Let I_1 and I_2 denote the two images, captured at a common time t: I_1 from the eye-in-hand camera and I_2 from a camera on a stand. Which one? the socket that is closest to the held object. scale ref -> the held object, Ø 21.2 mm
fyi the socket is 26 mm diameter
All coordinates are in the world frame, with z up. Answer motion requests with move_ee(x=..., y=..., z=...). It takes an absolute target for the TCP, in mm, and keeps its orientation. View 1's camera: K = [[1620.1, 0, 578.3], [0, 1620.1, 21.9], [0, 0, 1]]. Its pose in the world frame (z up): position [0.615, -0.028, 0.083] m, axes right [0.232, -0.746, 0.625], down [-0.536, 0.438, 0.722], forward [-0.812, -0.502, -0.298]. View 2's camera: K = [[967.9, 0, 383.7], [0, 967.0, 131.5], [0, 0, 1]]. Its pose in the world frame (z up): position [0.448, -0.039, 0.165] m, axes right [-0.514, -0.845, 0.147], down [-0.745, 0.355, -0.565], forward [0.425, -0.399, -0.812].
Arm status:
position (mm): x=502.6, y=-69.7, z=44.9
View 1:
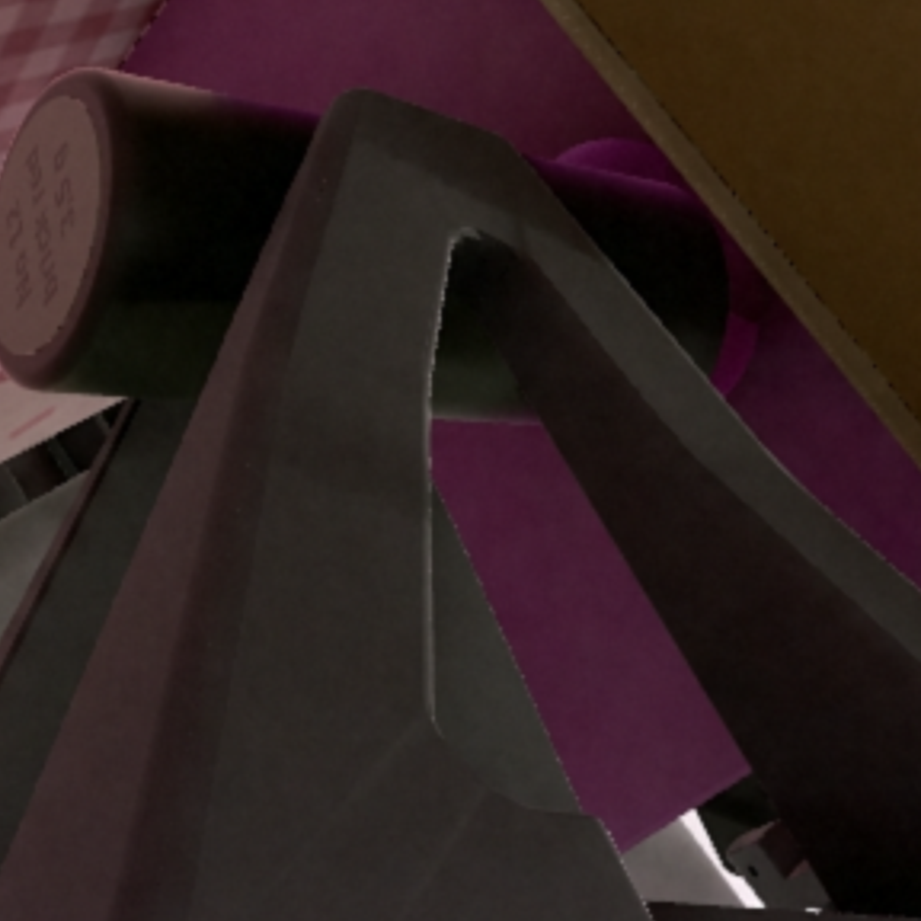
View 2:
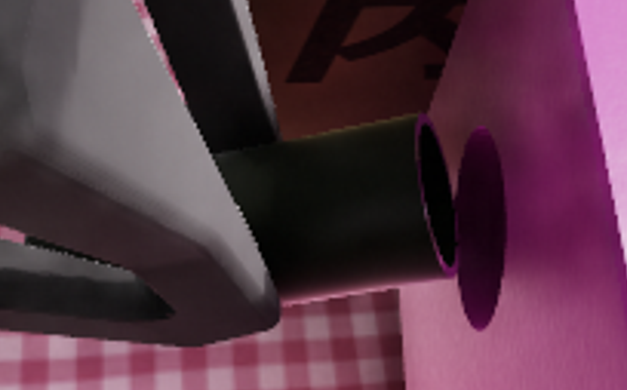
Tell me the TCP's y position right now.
-69.7
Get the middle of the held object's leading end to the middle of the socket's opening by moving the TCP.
move_ee(x=497.5, y=-73.1, z=41.9)
